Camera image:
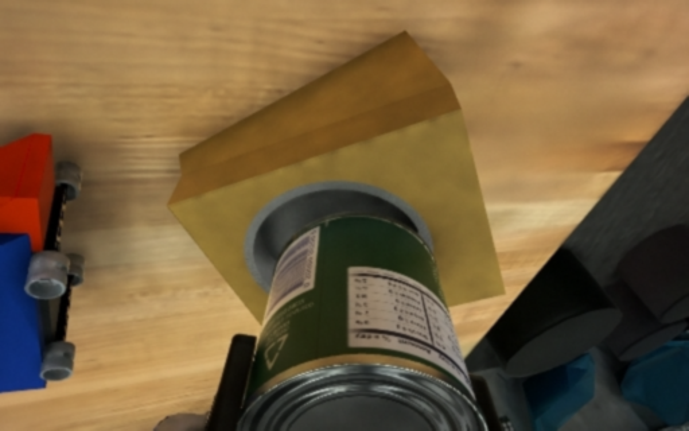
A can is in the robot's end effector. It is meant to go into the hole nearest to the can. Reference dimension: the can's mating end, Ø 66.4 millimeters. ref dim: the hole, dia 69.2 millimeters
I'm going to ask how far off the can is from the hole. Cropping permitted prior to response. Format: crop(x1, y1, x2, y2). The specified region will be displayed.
crop(140, 41, 530, 431)
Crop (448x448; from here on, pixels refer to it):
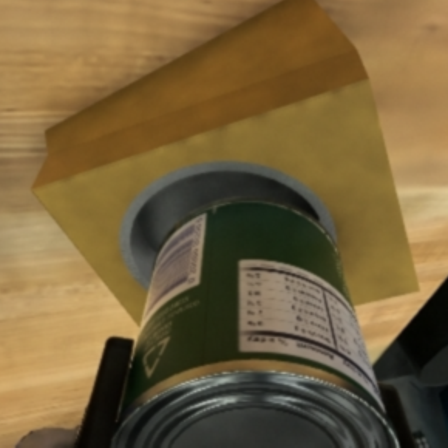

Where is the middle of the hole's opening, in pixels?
(227, 249)

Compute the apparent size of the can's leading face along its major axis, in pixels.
189 px

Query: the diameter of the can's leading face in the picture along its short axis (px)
154 px

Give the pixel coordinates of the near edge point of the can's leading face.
(248, 195)

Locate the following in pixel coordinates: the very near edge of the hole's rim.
(226, 170)

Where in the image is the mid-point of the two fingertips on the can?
(248, 362)

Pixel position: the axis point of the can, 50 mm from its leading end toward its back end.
(250, 390)

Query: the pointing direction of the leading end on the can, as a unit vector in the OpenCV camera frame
[0.00, -0.47, 0.88]

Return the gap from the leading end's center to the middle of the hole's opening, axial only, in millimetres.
8.2 mm

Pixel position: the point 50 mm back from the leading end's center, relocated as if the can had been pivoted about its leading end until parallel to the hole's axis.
(249, 412)

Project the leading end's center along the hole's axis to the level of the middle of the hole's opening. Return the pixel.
(247, 262)

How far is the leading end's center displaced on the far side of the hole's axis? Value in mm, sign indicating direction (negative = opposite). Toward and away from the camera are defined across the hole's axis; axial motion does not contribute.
6.5

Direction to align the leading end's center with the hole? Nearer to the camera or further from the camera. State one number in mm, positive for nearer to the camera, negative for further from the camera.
6.5

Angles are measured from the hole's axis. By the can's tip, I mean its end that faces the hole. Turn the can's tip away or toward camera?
toward

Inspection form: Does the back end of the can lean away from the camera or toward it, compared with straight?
The back end leans 11° toward the camera.

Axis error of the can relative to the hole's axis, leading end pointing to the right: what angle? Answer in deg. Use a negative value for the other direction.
0

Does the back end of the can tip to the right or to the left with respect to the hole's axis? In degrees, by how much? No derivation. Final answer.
0 deg

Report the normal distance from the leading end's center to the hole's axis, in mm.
9.5 mm
